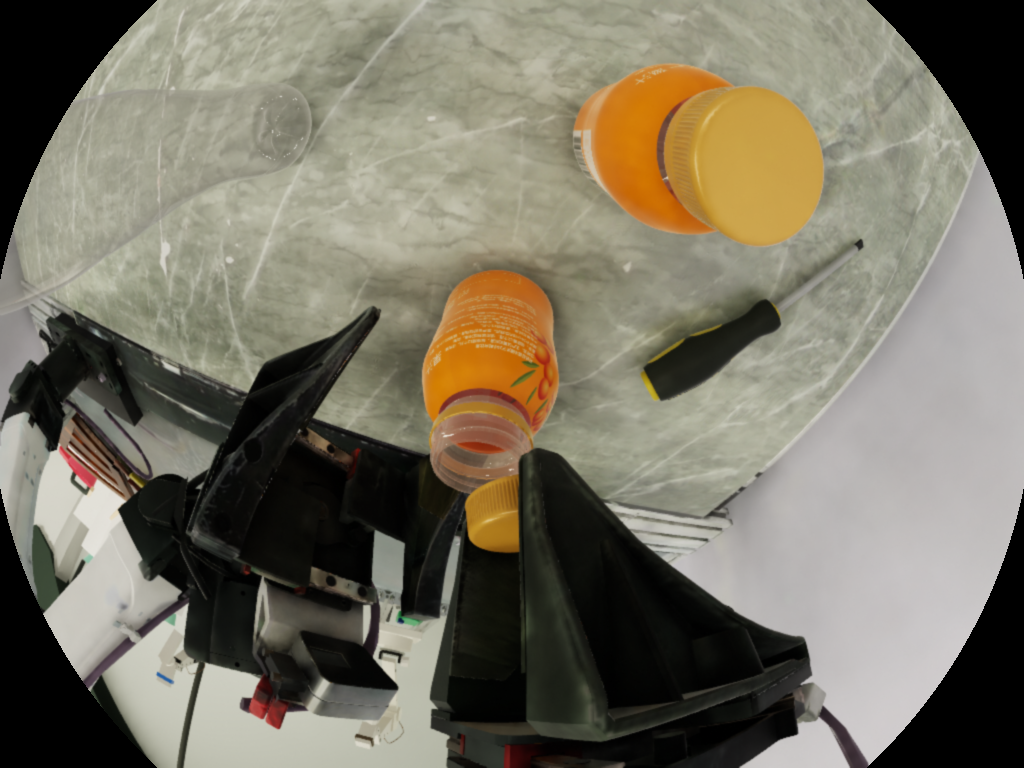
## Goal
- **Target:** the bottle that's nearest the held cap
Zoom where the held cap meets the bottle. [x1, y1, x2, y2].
[350, 310, 650, 610]
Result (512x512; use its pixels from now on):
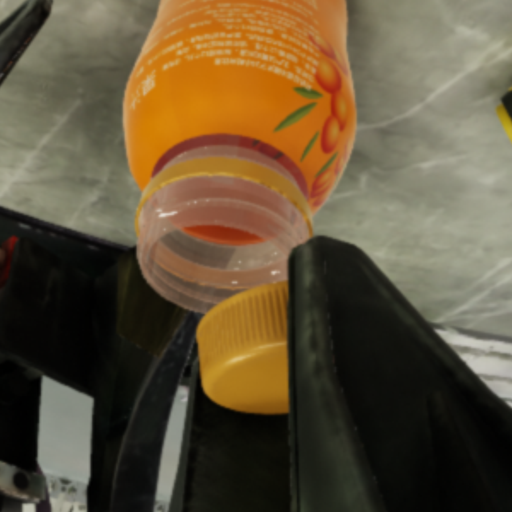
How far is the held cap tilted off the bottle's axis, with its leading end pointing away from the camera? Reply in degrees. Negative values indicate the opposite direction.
-5
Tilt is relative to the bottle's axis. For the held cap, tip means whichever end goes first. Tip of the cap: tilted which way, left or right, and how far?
10° to the left
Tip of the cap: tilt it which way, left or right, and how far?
10° to the right
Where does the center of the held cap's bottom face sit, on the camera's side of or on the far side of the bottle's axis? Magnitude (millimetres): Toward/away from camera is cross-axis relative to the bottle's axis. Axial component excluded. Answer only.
4.4 mm to the far side
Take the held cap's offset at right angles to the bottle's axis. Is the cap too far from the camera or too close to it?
Too far from the camera, by 4.4 mm.
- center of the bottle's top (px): [218, 273]
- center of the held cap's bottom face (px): [292, 327]
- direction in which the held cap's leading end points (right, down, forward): [-0.13, -0.70, 0.70]
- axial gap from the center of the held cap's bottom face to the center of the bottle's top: 9.3 mm
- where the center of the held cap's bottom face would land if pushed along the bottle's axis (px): [293, 291]
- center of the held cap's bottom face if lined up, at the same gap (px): [213, 309]
